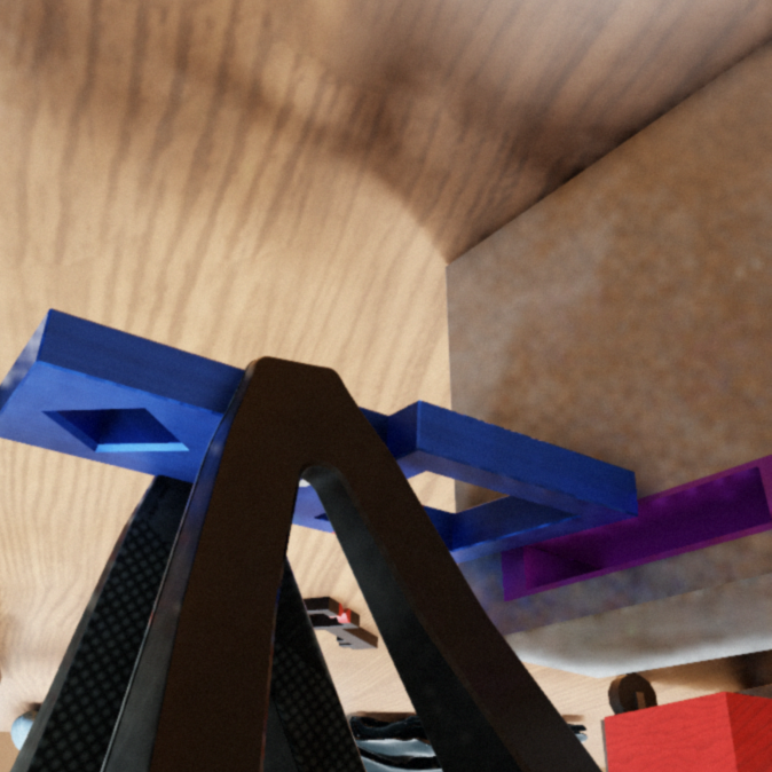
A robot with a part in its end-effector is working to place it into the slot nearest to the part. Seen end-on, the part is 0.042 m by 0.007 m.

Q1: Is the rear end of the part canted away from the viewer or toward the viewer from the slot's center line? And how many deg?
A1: away, 4 deg

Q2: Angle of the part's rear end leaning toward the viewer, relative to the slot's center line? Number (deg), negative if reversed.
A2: -4

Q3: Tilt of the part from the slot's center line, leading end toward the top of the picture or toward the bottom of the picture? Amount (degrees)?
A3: up, 2 deg

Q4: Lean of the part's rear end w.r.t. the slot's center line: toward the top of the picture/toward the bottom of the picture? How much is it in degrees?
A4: down, 2 deg

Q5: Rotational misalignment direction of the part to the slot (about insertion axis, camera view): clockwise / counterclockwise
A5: clockwise

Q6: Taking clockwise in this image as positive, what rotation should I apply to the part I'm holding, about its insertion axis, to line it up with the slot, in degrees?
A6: -5°

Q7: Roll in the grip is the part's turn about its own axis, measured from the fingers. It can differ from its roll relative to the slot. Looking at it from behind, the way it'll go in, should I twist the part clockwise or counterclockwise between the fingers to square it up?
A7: counterclockwise

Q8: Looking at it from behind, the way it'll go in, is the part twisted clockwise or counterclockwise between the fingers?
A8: clockwise

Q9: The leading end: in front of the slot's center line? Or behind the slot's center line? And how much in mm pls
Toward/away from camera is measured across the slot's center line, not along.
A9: behind, 17.1 mm

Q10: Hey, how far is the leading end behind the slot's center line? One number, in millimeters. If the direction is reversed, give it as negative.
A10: 17.1
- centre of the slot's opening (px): (630, 534)
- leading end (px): (537, 522)
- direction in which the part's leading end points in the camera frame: [0.85, 0.30, 0.43]
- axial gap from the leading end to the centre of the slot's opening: 1.7 mm
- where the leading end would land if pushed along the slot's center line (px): (544, 524)
